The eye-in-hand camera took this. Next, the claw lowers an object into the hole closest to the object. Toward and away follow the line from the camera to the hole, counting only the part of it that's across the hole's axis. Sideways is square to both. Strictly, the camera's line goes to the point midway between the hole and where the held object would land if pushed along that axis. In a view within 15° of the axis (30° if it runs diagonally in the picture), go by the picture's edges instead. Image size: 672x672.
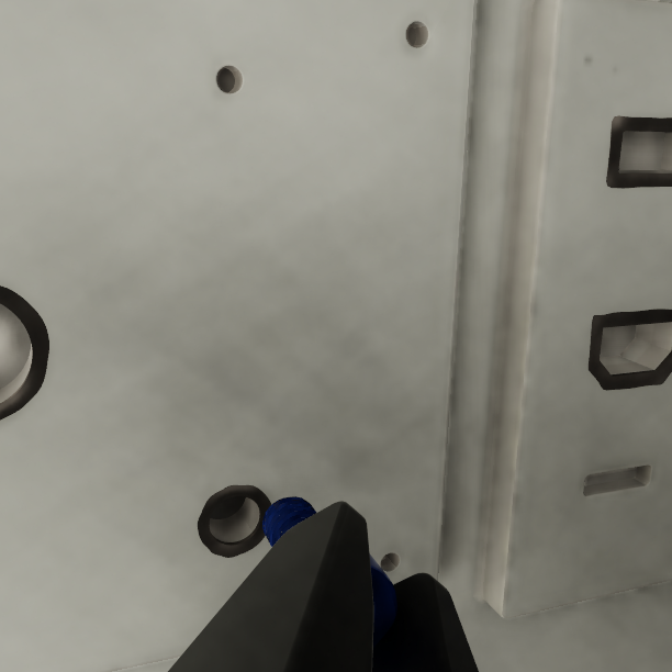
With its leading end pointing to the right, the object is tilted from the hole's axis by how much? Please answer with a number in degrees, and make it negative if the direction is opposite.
1
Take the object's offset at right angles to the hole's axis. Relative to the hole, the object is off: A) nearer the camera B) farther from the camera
A
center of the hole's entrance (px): (235, 520)
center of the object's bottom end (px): (288, 520)
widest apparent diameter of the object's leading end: 55 px
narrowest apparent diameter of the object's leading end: 48 px
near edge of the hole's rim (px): (222, 501)
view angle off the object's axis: 28°
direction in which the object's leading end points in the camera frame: [-0.31, -0.19, 0.93]
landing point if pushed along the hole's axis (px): (264, 486)
